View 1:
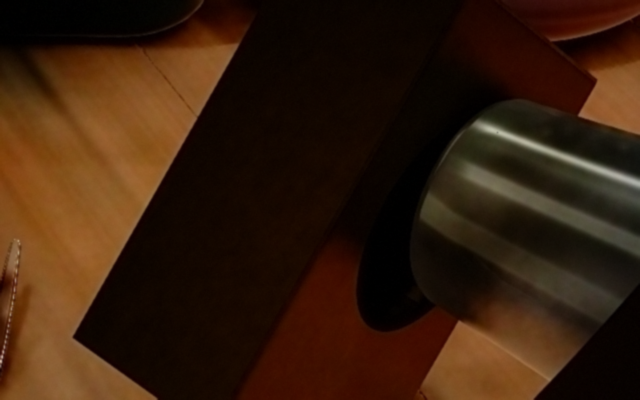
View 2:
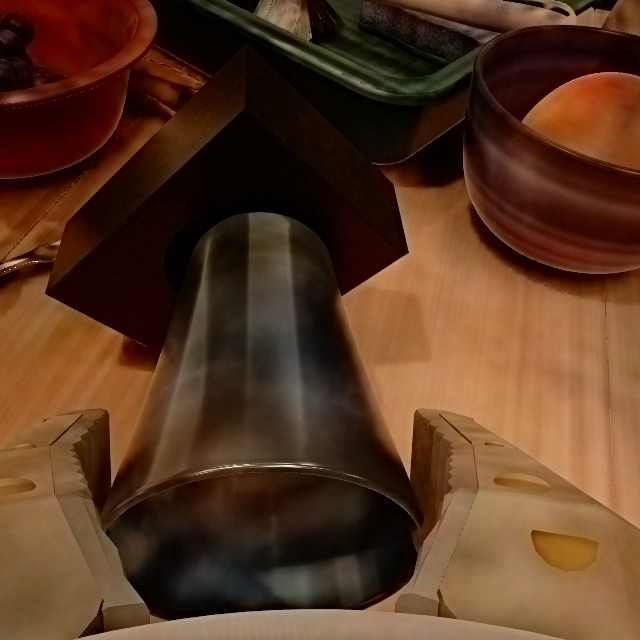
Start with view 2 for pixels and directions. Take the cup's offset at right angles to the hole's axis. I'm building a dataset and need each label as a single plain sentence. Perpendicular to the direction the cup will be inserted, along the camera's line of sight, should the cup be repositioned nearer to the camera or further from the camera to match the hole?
It should be repositioned further from the camera.
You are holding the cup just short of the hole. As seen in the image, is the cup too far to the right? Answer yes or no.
Yes
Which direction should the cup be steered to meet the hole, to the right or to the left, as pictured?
It should be steered to the left.
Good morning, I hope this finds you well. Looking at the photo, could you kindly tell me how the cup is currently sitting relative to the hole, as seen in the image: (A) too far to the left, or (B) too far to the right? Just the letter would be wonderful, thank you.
B
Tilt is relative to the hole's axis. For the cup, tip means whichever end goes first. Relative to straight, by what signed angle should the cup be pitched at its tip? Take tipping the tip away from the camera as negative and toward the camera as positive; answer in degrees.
+6°
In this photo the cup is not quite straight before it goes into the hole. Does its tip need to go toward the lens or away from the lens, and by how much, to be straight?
Toward the lens, 6°
